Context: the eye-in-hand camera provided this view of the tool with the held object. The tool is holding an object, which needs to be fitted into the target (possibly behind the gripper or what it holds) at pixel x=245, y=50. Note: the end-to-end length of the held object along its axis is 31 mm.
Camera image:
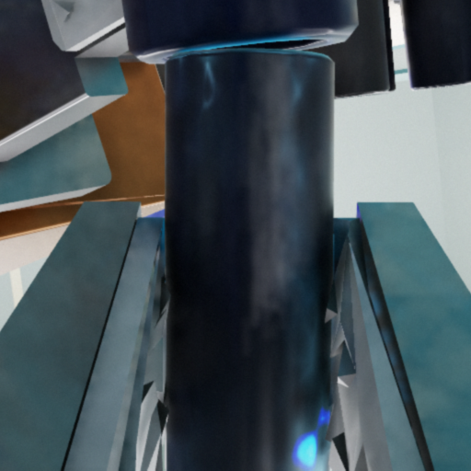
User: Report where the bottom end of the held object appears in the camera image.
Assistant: (250, 57)

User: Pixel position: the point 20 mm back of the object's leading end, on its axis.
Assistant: (249, 325)

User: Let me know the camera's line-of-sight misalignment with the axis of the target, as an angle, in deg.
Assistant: 86

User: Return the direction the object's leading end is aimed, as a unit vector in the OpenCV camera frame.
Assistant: [0.00, -1.00, -0.03]

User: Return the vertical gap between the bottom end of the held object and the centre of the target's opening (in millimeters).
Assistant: 1.1

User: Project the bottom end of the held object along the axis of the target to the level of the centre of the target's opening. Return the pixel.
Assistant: (248, 42)

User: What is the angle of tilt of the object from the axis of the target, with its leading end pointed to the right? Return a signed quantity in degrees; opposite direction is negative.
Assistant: 7

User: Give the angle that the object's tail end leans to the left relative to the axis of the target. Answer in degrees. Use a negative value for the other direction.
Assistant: 7

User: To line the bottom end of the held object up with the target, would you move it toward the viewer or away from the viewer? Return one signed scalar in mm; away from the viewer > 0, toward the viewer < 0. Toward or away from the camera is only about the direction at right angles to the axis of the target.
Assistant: 8.6

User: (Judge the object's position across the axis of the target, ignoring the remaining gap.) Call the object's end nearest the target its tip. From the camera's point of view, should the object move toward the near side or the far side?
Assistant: Toward the far side.

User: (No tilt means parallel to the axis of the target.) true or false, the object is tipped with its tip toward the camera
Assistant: false

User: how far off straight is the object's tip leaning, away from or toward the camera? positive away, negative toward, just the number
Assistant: +3°
